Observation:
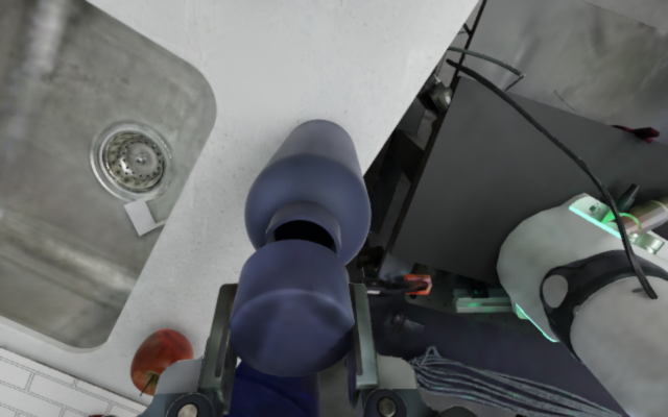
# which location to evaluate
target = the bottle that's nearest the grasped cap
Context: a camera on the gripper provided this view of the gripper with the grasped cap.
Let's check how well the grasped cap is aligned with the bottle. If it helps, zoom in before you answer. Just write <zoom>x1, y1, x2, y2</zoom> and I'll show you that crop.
<zoom>190, 140, 420, 370</zoom>
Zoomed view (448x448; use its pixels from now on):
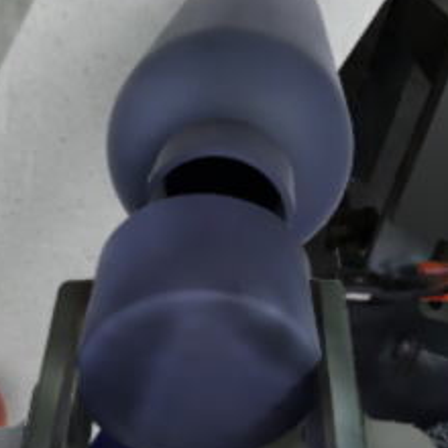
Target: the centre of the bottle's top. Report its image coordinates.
(216, 220)
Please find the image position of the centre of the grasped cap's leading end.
(204, 276)
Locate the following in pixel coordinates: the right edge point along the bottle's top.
(294, 234)
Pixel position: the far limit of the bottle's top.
(203, 287)
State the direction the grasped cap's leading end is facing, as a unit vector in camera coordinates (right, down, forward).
[-0.06, -0.52, 0.85]
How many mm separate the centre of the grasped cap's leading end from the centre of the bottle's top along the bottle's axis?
24.9 mm
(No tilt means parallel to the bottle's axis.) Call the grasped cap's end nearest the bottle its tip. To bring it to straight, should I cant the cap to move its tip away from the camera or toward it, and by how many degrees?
Tip away from the camera, 11°
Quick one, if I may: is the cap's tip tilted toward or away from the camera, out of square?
Toward
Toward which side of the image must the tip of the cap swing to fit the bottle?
Right
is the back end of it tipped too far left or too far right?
right
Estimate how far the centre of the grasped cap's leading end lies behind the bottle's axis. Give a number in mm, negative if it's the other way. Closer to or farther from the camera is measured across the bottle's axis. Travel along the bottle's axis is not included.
0.2
